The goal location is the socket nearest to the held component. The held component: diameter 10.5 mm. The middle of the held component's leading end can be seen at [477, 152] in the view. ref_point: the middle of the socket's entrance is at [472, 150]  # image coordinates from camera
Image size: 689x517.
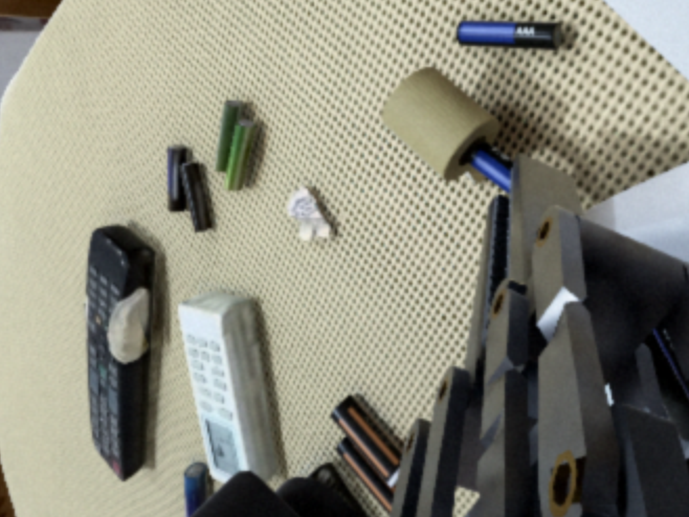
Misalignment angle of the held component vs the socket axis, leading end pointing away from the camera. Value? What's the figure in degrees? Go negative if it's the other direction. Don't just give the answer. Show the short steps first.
If it were straight, the held component would be seen about 73° from end-on
It's seen about 70° from end-on
Its back end leans 73 - 70 = 3° towards the camera, so its leading end points away from the camera
Answer: 3
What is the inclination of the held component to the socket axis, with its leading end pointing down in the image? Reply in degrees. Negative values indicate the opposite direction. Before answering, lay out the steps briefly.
Leading end at [477, 152]
10 mm back along its center line: [498, 167]
If it were straight, that would be at [497, 169]
The difference has a component of 2.0 px up in the image
At about 2.8 px/mm, that's 2.0 / 2.8 = 0.7 mm
Its back end leans asin(0.7 / 10) = 4° that way, so its leading end points down in the image
Answer: 4
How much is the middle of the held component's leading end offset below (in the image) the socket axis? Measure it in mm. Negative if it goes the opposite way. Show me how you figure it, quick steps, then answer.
Leading end at [477, 152], socket at [472, 150]
Gap along the axis ≈ 1.6 mm
Pushed straight in, it lands at [474, 149]
Its miss has a component of 2.0 px up in the image
Scale that way ≈ 2.75 px/mm
Offset = 2.0 / 2.75 = 0.7 mm
Answer: -0.7
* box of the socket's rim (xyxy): [458, 135, 486, 166]
